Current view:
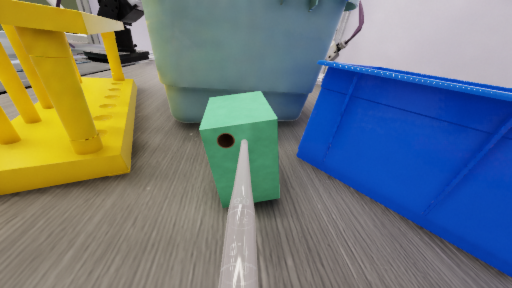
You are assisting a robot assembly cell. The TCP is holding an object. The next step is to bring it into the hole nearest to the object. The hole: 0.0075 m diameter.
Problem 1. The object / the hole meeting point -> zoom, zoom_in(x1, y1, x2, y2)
zoom_in(200, 100, 300, 200)
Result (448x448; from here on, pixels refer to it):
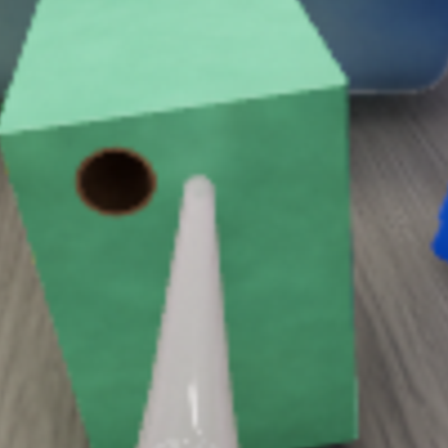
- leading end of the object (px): (199, 188)
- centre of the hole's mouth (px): (116, 182)
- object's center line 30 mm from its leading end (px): (191, 372)
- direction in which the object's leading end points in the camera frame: [-0.04, -0.46, 0.89]
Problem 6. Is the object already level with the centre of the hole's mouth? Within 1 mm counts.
yes
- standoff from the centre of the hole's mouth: 0.9 mm
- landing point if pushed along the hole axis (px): (198, 184)
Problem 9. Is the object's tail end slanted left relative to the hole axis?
yes
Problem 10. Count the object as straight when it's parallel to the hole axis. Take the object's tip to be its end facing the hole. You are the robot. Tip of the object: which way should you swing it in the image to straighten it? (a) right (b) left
b
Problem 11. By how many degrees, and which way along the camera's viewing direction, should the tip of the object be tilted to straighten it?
3.7° toward the camera
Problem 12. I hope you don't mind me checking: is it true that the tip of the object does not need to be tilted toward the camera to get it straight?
No
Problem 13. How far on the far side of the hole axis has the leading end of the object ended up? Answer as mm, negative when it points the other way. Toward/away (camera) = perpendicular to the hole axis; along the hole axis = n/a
0.8
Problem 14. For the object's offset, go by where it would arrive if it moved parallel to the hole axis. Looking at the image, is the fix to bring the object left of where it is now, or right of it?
The fix is to bring it left.
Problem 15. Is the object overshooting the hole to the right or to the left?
right
